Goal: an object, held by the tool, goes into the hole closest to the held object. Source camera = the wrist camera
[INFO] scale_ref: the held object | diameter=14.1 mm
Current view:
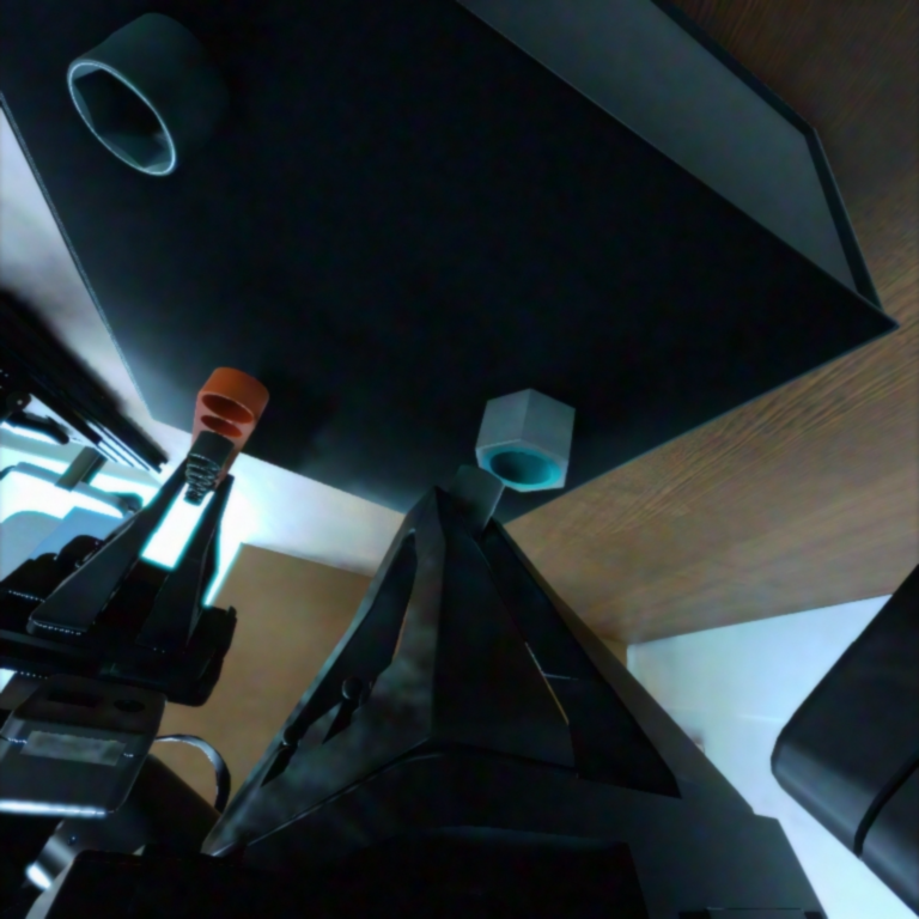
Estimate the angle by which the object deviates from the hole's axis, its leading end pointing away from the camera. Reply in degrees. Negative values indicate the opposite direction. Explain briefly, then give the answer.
Leading end at x=483, y=474
10 mm back along its center line: x=468, y=505
If it were straight, that would be at x=475, y=505
The difference has a component of 3.4 px away from the camera
At about 1.43 px/mm, that's 3.4 / 1.43 = 2.4 mm
Its rear end leans asin(2.4 / 10) = 14° that way, so its leading end points towards the camera
So: -14
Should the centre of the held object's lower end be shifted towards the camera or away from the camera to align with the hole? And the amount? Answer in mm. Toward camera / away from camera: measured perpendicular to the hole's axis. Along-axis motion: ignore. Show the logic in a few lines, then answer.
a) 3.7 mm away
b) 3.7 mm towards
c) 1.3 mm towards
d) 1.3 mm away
Leading end at x=483, y=474, hole at x=520, y=469
Gap along the axis ≈ 6.6 mm
Pushed straight in, it lands at x=487, y=455
Its miss has a component of 6.2 px towards the camera
Scale that way ≈ 1.67 px/mm
Offset = 6.2 / 1.67 = 3.7 mm
So: a
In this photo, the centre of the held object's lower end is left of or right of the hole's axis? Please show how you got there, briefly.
Leading end at x=483, y=474, hole at x=520, y=469
Gap along the axis ≈ 6.6 mm
Pushed straight in, it lands at x=487, y=455
Its miss has a component of 35.1 px left
Scale that way ≈ 3.35 px/mm
Offset = 35.1 / 3.35 = 10.5 mm
So: left
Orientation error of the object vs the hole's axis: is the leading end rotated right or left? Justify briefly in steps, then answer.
Leading end at x=483, y=474
10 mm back along its center line: x=468, y=505
If it were straight, that would be at x=475, y=505
The difference has a component of 7.4 px left
At about 3.55 px/mm, that's 7.4 / 3.55 = 2.1 mm
Its rear end leans asin(2.1 / 10) = 12° that way, so its leading end points right
So: right
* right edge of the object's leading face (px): x=505, y=484
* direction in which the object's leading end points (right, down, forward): [0.43, -0.87, 0.23]
